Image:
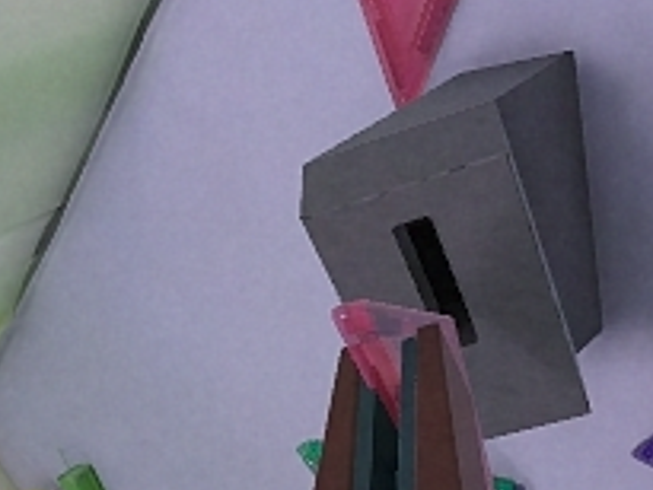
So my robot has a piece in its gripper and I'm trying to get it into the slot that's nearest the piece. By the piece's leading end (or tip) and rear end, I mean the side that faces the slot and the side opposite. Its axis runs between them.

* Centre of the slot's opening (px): (437, 287)
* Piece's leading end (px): (440, 321)
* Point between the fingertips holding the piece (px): (407, 386)
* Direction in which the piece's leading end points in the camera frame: [0.09, -0.66, 0.74]
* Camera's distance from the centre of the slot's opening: 24.6 cm
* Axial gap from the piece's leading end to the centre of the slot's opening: 10 mm
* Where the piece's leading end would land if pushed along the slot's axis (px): (437, 294)
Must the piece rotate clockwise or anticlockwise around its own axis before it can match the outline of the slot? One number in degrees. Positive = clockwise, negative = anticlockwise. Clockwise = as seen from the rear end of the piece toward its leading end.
1
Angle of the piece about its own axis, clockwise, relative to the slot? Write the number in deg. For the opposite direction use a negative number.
-1
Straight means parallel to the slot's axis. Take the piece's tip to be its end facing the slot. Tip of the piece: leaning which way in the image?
Right
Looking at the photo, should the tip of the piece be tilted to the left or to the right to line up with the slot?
To the left.
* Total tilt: 4 degrees
